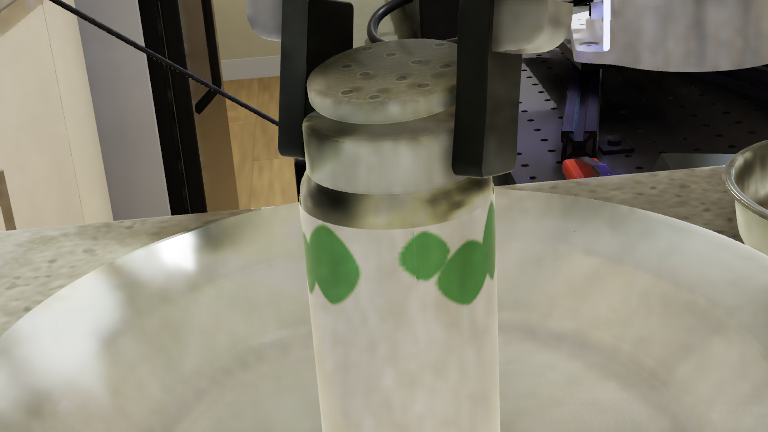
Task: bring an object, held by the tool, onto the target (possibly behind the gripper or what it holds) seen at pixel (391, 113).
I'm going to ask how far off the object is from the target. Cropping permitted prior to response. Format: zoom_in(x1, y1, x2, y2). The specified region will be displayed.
zoom_in(220, 0, 570, 350)
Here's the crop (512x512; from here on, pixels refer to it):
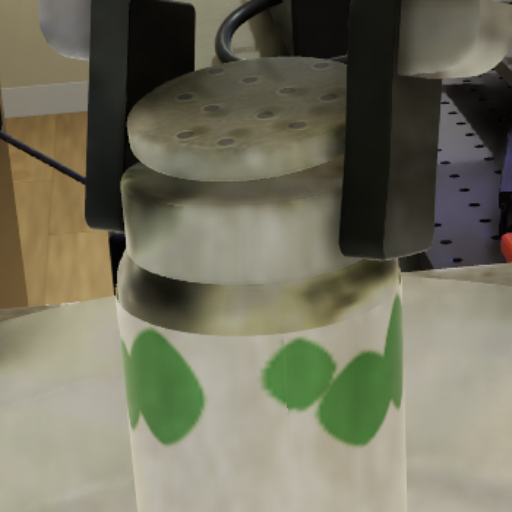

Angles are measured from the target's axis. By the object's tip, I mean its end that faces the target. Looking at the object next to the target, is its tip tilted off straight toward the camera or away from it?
Its tip is tilted off away from the camera.

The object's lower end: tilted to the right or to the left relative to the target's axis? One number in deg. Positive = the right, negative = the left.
4

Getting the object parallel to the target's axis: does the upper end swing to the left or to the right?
Right

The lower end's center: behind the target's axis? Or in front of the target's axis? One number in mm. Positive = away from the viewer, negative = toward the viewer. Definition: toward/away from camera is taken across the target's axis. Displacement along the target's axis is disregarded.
1.8

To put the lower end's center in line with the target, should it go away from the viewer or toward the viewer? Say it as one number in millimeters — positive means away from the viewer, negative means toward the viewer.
-1.8
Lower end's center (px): [254, 130]
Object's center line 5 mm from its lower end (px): [250, 100]
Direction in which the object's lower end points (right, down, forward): [0.13, 0.86, 0.49]
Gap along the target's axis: 5.1 mm
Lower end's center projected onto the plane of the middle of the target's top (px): [256, 161]
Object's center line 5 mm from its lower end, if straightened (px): [252, 98]
